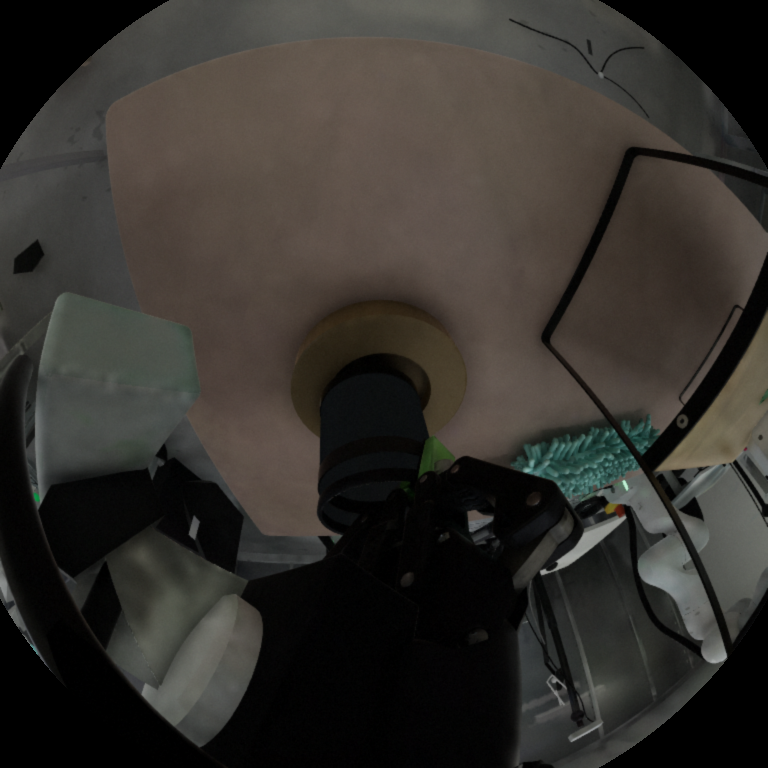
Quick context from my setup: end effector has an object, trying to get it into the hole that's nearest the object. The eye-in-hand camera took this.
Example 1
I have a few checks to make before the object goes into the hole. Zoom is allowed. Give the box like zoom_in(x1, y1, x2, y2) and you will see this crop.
zoom_in(210, 300, 500, 590)
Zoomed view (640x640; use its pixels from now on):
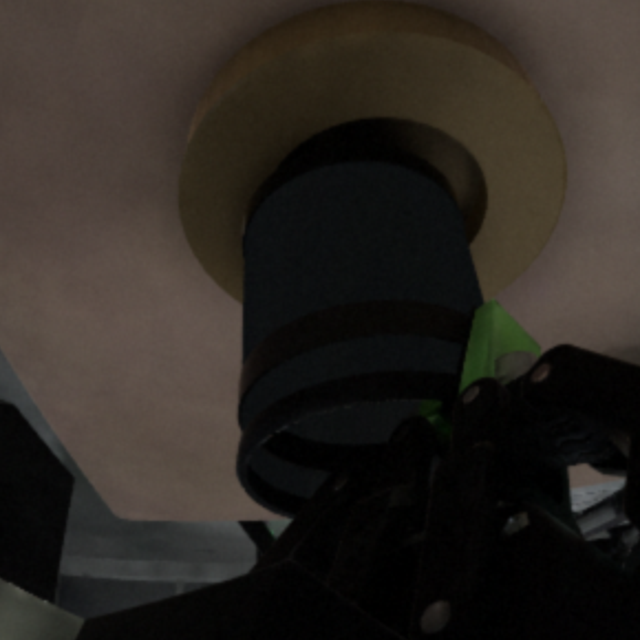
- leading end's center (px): (352, 230)
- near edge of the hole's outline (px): (367, 118)
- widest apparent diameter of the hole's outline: 226 px
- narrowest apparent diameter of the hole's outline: 171 px
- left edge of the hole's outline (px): (264, 225)
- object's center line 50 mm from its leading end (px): (366, 338)
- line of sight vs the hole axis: 41°
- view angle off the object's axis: 43°
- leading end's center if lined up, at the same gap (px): (377, 220)
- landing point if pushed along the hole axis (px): (352, 223)
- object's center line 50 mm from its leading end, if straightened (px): (363, 337)
